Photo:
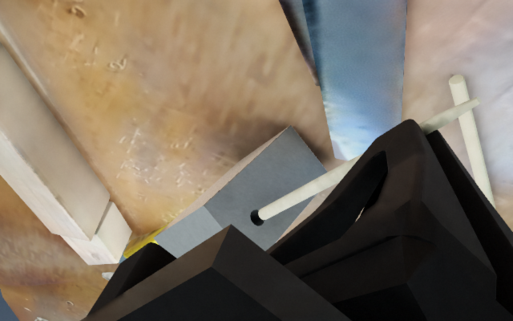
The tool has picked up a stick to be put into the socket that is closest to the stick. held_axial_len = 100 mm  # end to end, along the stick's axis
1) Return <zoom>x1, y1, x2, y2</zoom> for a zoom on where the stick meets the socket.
<zoom>190, 170, 310, 290</zoom>
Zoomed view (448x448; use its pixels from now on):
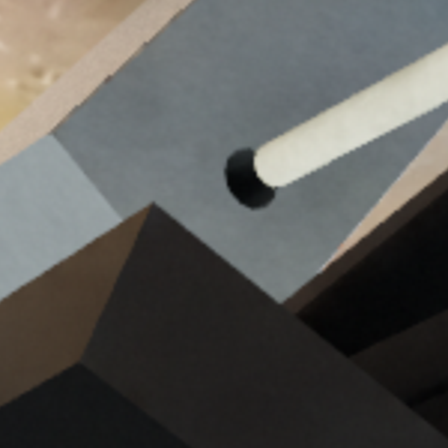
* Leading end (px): (272, 165)
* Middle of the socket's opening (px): (251, 178)
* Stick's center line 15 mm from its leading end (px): (355, 121)
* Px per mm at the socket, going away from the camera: 6.7
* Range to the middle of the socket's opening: 22.7 cm
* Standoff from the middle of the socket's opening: 0.0128 m
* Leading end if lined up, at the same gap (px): (316, 143)
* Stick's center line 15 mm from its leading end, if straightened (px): (355, 121)
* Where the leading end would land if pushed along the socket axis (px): (207, 200)
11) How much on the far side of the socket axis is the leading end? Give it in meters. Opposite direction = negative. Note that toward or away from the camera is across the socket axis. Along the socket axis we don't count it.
-0.0071
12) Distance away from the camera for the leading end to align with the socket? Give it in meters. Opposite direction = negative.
+0.0071
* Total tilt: 0 degrees
